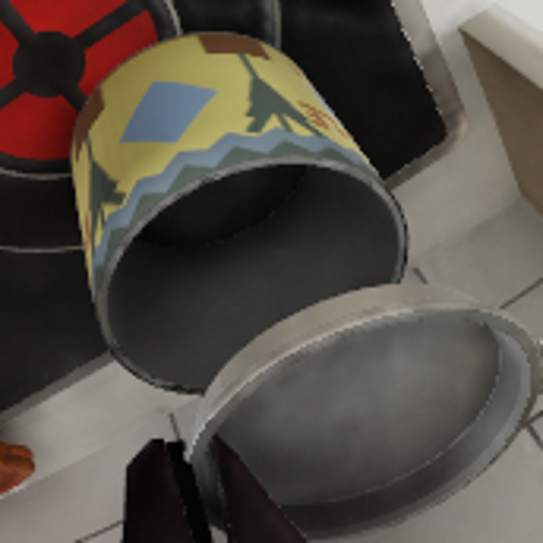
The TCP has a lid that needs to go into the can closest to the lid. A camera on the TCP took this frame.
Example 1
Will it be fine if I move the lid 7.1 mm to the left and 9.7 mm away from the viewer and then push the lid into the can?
No. That move goes the wrong way. Tilt the lid's rear end 2° to the right and 5° away from the viewer, pivoting on its leading end. Move the lid 7.1 mm to the left and 9.7 mm toward the viewer. Then push it straight in.
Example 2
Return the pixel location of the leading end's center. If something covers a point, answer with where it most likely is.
(355, 406)
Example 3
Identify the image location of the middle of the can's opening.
(259, 292)
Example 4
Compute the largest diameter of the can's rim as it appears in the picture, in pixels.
303 px
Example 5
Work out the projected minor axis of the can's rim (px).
207 px
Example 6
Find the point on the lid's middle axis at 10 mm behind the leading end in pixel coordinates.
(374, 449)
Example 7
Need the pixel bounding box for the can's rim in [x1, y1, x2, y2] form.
[107, 165, 398, 389]
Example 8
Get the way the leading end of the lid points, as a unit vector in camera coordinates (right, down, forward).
[-0.24, -0.47, 0.85]
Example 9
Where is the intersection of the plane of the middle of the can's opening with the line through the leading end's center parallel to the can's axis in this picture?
(306, 306)
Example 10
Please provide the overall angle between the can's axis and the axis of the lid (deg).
5°
